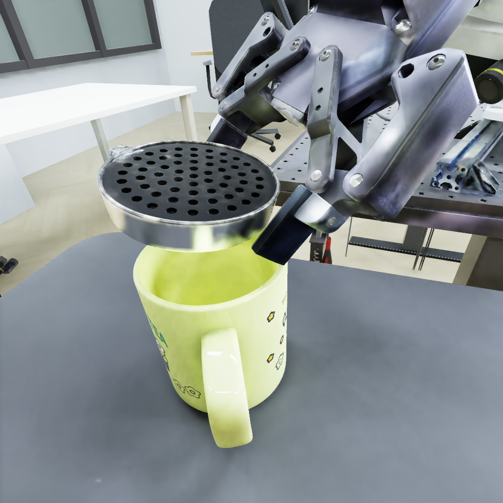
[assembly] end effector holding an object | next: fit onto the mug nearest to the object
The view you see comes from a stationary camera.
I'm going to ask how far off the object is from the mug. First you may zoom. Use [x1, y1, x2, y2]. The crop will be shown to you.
[100, 100, 390, 390]
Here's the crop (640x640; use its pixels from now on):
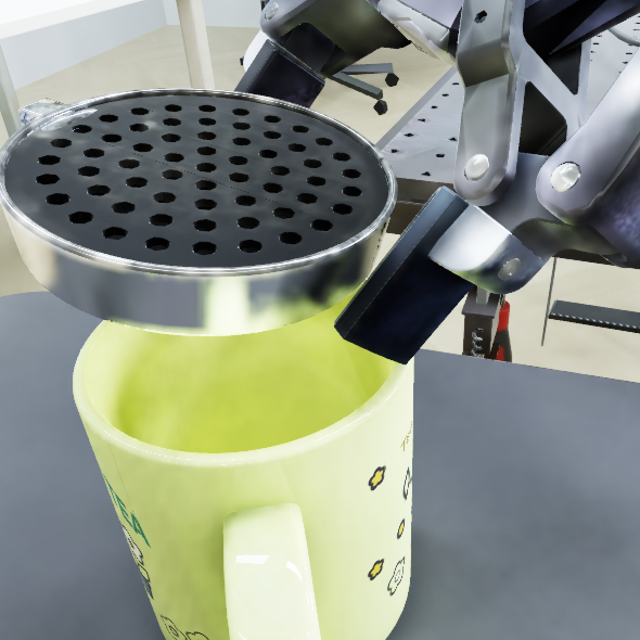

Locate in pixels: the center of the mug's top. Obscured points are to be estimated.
(245, 339)

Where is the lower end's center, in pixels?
(206, 228)

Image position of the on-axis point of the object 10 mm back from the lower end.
(206, 192)

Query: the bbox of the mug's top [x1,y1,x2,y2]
[71, 256, 413, 464]

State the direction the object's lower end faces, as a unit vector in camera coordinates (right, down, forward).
[-0.12, 0.77, 0.62]

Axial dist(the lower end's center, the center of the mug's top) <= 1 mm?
no

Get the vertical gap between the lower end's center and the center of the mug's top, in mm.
26 mm

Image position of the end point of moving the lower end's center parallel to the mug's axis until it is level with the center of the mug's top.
(222, 314)

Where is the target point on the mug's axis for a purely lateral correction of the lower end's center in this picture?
(230, 250)

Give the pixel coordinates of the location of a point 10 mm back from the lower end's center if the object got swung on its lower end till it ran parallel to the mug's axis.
(199, 190)

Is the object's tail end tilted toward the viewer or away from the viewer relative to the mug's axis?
toward

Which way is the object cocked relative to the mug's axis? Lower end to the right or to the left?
left

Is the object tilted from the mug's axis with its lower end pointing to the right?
no

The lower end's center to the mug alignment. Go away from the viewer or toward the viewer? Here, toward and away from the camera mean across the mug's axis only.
toward
